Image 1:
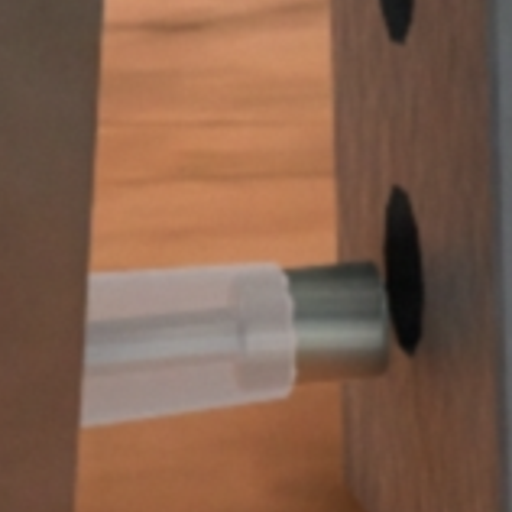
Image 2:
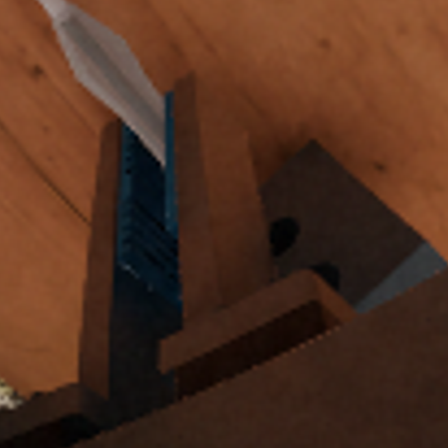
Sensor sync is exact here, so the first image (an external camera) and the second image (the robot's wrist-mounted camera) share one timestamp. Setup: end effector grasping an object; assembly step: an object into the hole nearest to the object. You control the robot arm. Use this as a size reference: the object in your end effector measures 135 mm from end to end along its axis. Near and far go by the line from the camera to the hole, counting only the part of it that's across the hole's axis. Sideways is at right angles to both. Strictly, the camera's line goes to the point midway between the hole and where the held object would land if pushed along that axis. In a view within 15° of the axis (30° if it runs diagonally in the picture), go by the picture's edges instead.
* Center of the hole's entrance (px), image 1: (403, 270)
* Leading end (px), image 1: (380, 318)
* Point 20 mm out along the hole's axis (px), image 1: (142, 293)
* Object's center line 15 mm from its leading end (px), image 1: (180, 339)
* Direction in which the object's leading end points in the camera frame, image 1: [0.96, -0.05, 0.27]
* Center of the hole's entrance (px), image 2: (278, 237)
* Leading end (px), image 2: (257, 235)
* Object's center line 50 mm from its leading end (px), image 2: (135, 99)
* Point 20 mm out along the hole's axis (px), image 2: (230, 190)
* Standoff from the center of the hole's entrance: 3 mm
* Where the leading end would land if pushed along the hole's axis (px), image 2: (264, 241)
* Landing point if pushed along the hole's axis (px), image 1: (415, 315)
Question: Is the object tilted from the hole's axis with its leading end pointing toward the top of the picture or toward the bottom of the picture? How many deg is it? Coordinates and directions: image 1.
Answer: Up, 1°
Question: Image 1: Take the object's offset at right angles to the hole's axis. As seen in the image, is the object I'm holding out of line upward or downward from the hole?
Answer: downward
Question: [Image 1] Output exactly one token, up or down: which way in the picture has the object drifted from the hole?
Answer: down
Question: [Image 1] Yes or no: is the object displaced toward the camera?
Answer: Yes
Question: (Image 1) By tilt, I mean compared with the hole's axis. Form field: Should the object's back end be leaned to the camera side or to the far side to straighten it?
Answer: The back end should be leaned 2° to the camera side.
